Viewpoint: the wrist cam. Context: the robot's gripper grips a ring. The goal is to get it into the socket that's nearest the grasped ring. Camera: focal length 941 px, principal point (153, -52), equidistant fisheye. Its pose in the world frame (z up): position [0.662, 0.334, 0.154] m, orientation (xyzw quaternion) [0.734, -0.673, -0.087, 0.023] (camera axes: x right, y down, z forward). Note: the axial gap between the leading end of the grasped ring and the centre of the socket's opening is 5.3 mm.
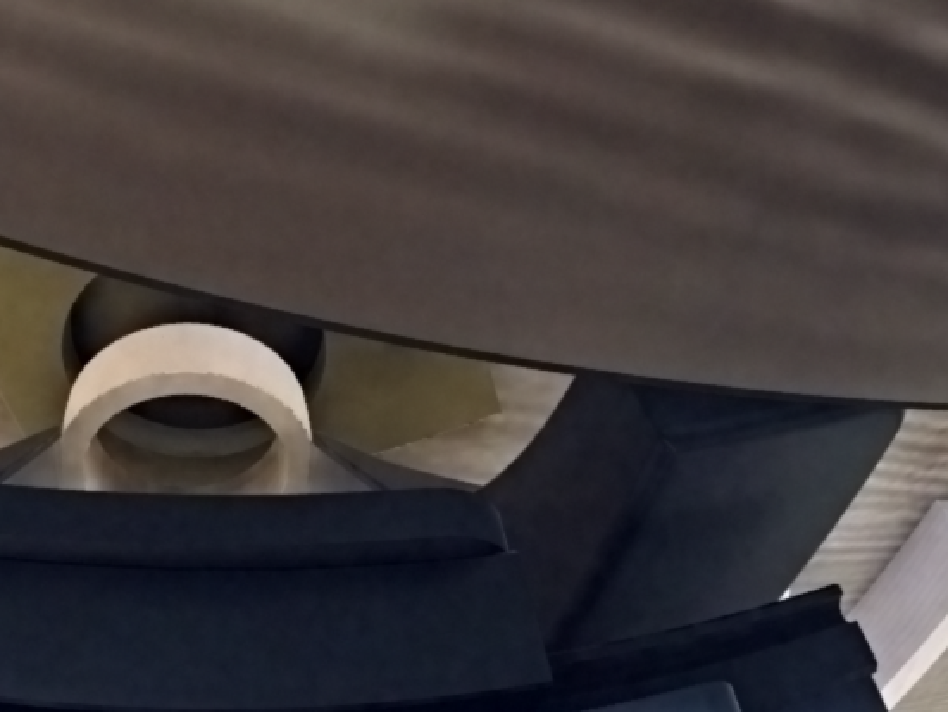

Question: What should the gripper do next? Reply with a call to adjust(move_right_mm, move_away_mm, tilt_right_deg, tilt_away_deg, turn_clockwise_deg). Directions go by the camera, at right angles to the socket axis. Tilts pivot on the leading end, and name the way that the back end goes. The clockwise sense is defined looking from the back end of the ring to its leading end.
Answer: adjust(-0.1, -9.8, -3, 1, 0)

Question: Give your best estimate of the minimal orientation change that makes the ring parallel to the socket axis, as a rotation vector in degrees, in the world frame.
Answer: [-3, -1, 0]

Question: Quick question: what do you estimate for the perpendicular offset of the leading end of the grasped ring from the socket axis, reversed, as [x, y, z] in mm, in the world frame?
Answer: [9.8, 0.2, 0.0]

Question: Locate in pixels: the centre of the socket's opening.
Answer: (192, 358)

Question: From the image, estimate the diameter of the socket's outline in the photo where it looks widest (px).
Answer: 264

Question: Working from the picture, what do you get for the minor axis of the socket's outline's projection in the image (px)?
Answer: 212

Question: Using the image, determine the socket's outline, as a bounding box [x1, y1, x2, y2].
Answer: [62, 243, 326, 457]

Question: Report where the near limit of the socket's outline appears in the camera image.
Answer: (205, 243)

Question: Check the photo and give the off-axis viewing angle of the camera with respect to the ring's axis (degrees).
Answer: 37

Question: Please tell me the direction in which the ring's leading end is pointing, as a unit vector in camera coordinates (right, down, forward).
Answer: [0.04, -0.15, 0.99]

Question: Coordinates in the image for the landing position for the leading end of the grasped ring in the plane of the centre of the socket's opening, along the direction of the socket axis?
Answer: (188, 402)
